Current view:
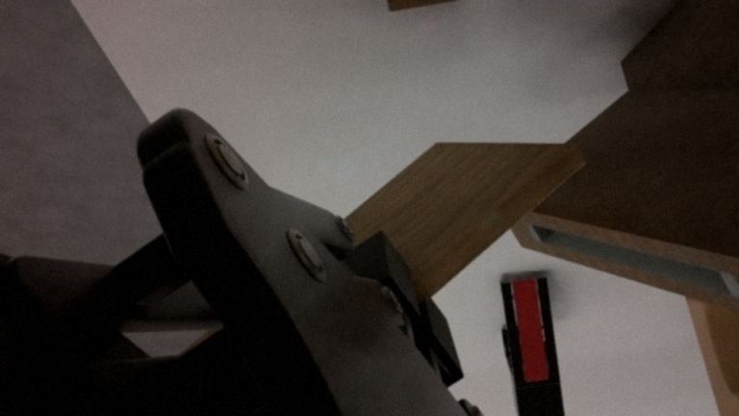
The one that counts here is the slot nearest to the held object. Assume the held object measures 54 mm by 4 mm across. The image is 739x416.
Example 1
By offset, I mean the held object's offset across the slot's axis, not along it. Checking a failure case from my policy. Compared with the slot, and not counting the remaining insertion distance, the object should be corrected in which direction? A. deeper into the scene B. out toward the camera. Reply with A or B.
B
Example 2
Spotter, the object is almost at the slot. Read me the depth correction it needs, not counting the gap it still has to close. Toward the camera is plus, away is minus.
+2.4 mm
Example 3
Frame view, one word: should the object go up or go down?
down
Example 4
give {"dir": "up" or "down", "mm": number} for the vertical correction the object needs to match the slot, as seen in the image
{"dir": "down", "mm": 28.0}
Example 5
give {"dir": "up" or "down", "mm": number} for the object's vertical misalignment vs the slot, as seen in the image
{"dir": "up", "mm": 28.0}
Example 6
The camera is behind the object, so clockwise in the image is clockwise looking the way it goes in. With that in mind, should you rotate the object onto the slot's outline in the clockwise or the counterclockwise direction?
Rotate it in the clockwise direction.
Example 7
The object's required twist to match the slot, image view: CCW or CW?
CW
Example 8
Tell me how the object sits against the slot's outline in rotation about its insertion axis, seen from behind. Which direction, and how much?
Counterclockwise, 3 degrees
